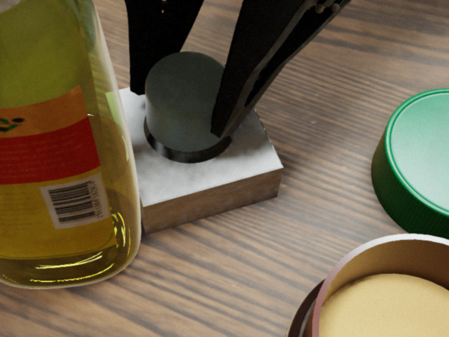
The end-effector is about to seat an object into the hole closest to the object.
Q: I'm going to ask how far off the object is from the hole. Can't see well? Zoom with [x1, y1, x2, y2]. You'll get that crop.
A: [130, 40, 300, 210]
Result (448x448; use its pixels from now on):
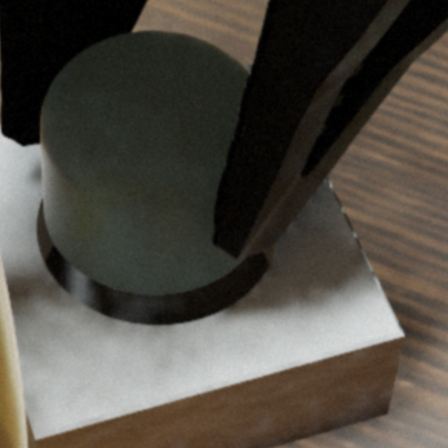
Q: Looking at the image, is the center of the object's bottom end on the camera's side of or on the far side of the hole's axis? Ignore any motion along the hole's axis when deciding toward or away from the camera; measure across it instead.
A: Far side
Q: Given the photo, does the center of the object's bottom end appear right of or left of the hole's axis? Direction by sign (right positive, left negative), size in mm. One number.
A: -0.4
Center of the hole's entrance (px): (157, 225)
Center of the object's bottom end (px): (154, 206)
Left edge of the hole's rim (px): (36, 223)
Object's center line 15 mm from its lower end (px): (155, 142)
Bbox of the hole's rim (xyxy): [36, 132, 277, 325]
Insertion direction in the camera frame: [-0.05, 0.55, 0.83]
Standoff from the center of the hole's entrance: 1.8 mm
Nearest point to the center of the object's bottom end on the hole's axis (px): (157, 218)
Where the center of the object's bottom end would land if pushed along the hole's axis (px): (154, 213)
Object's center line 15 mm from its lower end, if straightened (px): (155, 143)
